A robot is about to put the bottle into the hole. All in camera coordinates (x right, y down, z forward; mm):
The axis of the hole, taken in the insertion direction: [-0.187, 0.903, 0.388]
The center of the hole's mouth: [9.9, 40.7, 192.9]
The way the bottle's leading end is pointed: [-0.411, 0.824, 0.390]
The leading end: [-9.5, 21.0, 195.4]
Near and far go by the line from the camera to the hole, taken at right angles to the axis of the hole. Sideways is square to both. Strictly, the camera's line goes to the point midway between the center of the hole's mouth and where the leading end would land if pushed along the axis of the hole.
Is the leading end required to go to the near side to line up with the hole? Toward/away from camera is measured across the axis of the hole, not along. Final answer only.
Yes
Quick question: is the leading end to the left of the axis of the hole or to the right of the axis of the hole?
Left
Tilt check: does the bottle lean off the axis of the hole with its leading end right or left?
Left
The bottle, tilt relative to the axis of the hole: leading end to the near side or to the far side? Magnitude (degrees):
0°
